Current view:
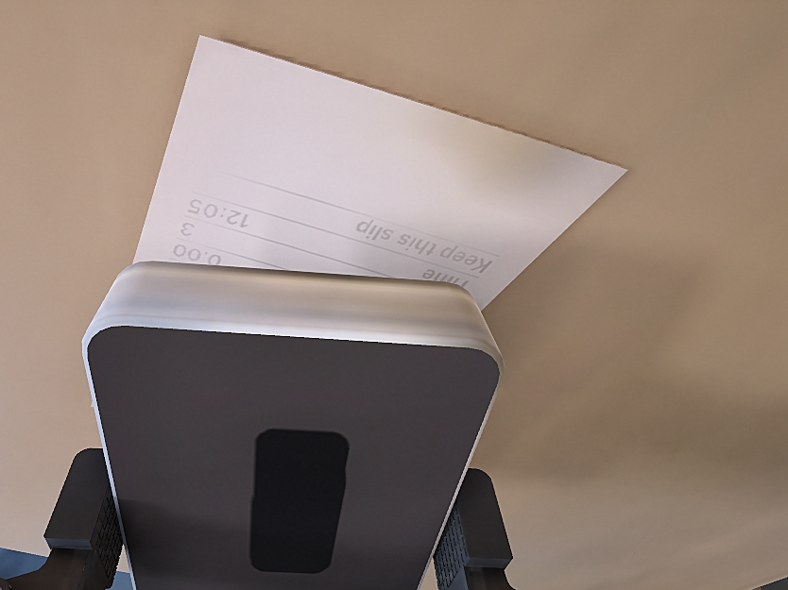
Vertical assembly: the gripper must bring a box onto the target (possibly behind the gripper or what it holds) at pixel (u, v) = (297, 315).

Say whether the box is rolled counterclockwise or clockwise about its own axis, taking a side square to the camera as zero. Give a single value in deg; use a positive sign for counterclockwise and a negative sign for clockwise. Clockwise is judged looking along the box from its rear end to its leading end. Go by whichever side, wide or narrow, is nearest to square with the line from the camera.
-2
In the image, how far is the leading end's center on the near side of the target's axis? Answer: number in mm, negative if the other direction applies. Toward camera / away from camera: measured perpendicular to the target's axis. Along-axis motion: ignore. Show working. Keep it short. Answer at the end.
Leading end at (284, 459), target at (297, 315)
Gap along the axis ≈ 38.6 mm
Pushed straight on, it lands at (294, 332)
Its miss has a component of 17.4 px to the far side
Scale that way ≈ 2.93 px/mm
Offset = 17.4 / 2.93 = 5.9 mm
Answer: -5.9
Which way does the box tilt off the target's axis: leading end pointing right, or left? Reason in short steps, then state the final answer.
Leading end at (284, 459)
10 mm back along its center line: (283, 498)
If it were straight, that would be at (281, 503)
The difference has a component of 1.5 px right
At about 5.17 px/mm, that's 1.5 / 5.17 = 0.3 mm
Its rear end leans asin(0.3 / 10) = 2° that way, so its leading end points left
Answer: left
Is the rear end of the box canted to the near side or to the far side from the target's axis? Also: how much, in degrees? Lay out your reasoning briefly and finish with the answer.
Leading end at (284, 459)
10 mm back along its center line: (283, 498)
If it were straight, that would be at (281, 503)
The difference has a component of 3.9 px to the near side
At about 2.59 px/mm, that's 3.9 / 2.59 = 1.5 mm
Its rear end leans asin(1.5 / 10) = 9° that way, so its leading end points to the far side
Answer: 9° to the near side
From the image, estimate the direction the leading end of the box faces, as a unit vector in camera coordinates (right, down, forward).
[0.00, -0.61, 0.79]
